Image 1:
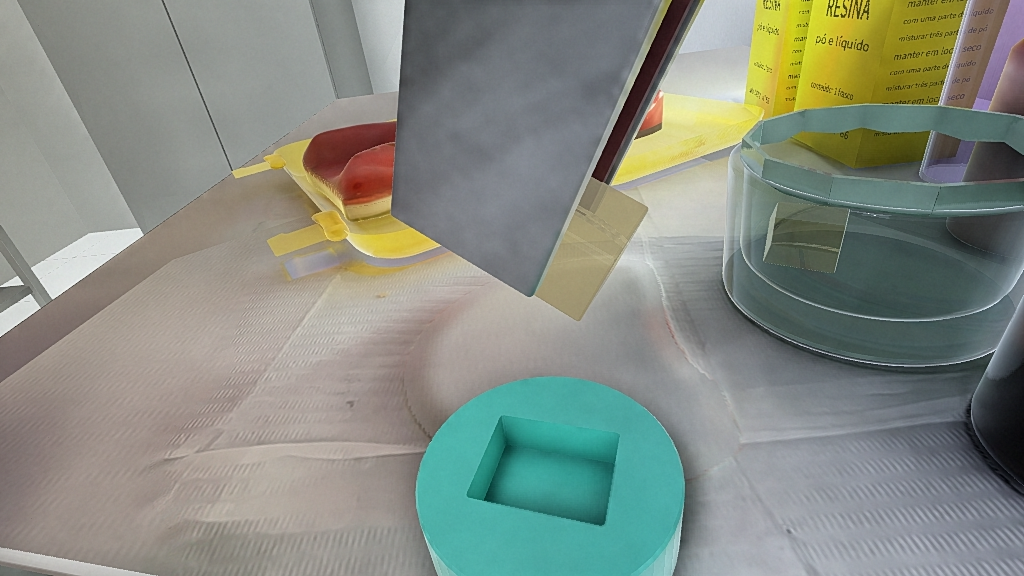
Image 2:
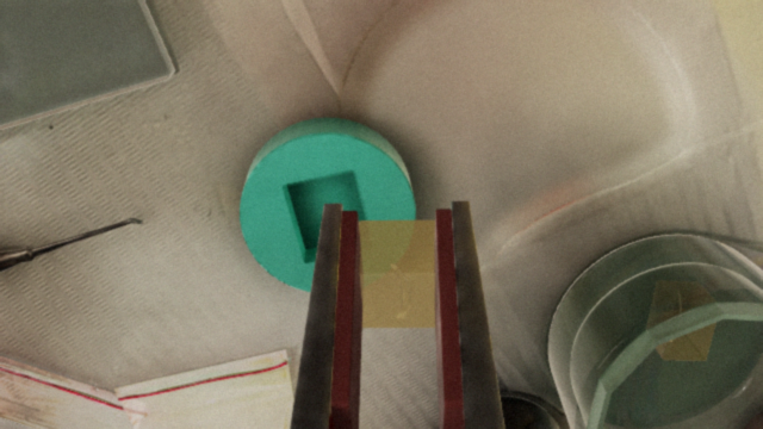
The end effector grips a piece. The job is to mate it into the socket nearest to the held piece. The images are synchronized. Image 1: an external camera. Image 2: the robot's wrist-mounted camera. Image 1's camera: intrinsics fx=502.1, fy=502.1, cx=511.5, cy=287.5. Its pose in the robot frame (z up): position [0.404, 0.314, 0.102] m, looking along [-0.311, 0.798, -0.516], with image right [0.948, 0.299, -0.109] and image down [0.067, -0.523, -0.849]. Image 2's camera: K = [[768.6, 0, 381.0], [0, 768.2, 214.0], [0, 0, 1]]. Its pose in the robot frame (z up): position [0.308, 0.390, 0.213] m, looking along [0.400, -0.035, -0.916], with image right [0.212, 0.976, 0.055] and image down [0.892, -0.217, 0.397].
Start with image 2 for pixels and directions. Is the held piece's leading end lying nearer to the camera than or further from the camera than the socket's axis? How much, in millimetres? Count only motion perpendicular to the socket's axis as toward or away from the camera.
nearer, 5 mm
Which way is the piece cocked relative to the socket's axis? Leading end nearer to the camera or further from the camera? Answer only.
nearer
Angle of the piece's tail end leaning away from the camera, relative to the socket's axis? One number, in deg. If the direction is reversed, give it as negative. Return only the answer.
26
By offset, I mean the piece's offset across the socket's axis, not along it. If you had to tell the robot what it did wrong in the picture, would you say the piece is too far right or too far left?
I'd say it's too far right.
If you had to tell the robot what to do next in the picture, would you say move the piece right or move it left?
I'd say move it left.
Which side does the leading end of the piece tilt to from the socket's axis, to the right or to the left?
right
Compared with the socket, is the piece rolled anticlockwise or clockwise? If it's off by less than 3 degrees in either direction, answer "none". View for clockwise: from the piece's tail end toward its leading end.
clockwise
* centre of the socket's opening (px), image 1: [546, 463]
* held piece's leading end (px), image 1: [544, 262]
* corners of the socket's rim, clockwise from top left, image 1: [500, 414], [620, 433], [604, 526], [465, 496]
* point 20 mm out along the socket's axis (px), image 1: [536, 375]
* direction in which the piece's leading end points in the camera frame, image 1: [-0.26, 0.65, 0.71]
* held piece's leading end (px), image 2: [397, 249]
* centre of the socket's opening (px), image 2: [328, 217]
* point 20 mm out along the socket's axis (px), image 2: [327, 252]
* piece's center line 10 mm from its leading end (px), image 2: [398, 286]
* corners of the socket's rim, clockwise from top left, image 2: [281, 185], [353, 169], [373, 248], [304, 264]
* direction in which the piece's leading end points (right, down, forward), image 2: [0.00, -0.76, 0.65]
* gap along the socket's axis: 31 mm
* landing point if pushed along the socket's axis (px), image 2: [388, 197]
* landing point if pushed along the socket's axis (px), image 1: [556, 396]
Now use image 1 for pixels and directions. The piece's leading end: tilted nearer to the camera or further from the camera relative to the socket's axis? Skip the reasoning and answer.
further
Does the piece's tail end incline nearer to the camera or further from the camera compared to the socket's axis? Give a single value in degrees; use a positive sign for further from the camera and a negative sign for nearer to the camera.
-17
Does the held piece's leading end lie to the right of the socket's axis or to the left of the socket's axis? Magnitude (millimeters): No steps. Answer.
right, 3 mm
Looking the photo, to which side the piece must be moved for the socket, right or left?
Left
